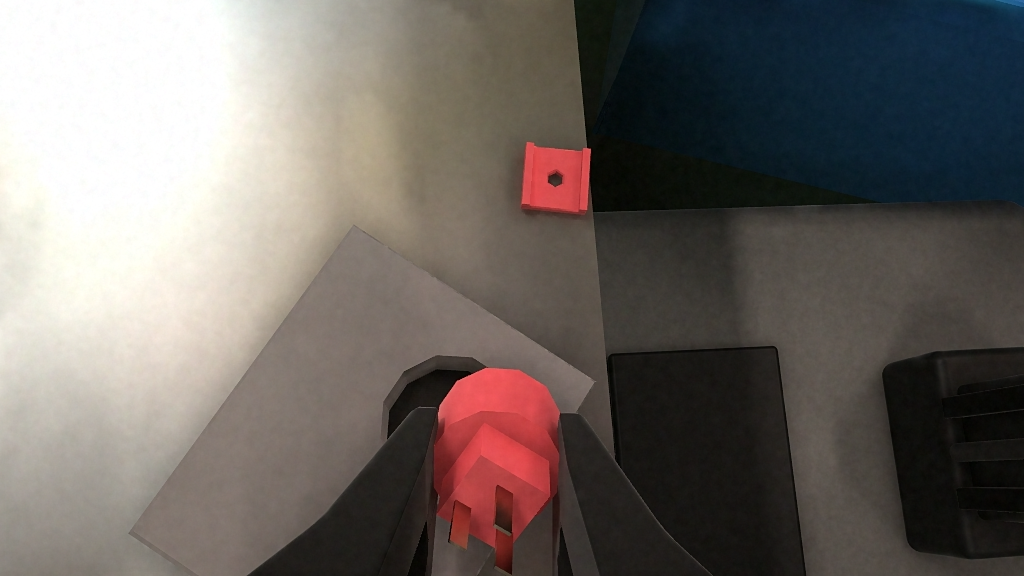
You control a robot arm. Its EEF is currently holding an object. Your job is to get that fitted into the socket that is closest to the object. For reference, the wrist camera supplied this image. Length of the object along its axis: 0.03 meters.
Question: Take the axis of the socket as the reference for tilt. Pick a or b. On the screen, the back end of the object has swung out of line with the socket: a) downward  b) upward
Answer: a
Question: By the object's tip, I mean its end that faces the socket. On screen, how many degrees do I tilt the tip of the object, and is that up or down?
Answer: 32°, down
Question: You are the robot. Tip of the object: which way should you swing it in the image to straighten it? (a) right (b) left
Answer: b
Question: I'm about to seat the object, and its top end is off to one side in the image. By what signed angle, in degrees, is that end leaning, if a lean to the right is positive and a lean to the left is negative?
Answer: -5°
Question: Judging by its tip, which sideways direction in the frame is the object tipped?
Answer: Right
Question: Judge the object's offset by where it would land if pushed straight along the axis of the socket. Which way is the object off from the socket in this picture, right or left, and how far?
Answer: Right, 7 mm
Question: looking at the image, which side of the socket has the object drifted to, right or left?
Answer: right
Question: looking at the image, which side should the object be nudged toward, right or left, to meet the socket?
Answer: left
